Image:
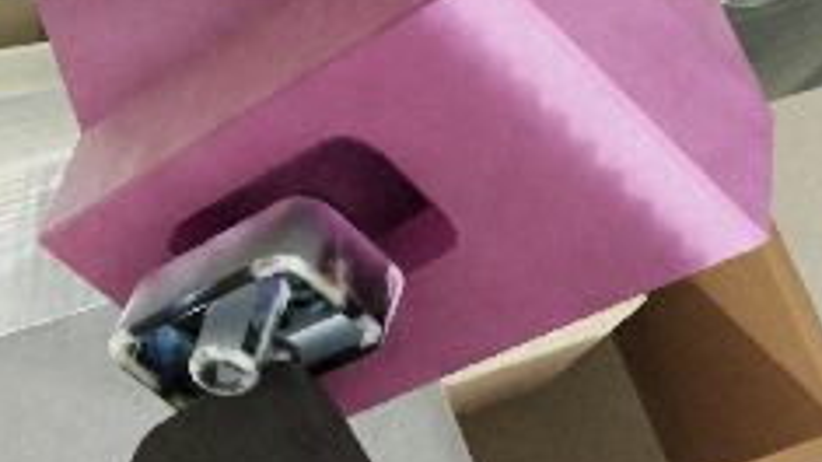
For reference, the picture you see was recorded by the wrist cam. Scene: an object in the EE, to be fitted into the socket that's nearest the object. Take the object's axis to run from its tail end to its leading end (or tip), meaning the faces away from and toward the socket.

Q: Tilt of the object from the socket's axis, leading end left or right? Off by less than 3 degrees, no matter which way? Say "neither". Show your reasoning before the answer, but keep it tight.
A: Leading end at x=266, y=274
10 mm back along its center line: x=235, y=388
If it were straight, that would be at x=232, y=387
The difference has a component of 3.7 px right
At about 15.23 px/mm, that's 3.7 / 15.23 = 0.2 mm
Its tail end leans asin(0.2 / 10) = 1° that way, so its leading end points left
Answer: neither
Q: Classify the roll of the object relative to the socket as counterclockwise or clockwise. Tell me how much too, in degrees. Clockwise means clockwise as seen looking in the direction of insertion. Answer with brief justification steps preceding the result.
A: Across its leading end, its midline runs from x=210, y=228 to x=321, y=319
Matched to the socket, that would run from x=209, y=229 to x=322, y=319
So it's rolled about 1° clockwise
Answer: clockwise, 1 degree
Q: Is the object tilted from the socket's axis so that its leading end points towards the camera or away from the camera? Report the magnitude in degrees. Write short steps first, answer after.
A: If it were straight, the object would be seen about 50° from end-on
It's seen about 51° from end-on
Its tail end leans 51 - 50 = 1° away from the camera, so its leading end points towards the camera
Answer: towards, 1 degree
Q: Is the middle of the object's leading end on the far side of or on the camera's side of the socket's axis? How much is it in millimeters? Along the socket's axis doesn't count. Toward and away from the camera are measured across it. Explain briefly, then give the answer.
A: Leading end at x=266, y=274, socket at x=309, y=241
Gap along the axis ≈ 1.9 mm
Pushed straight in, it lands at x=272, y=254
Its miss has a component of 23.5 px away from the camera
Scale that way ≈ 9.37 px/mm
Offset = 23.5 / 9.37 = 2.5 mm
Answer: far side, 2.5 mm
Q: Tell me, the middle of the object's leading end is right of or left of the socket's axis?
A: left
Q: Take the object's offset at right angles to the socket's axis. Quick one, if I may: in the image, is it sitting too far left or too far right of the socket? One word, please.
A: left
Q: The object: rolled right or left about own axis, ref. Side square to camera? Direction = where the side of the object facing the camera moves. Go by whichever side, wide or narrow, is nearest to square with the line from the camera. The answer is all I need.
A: right
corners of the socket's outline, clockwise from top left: x=149, y=239, x=349, y=124, x=480, y=242, x=275, y=340
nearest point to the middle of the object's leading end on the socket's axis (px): x=303, y=261
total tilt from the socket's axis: 1 degree
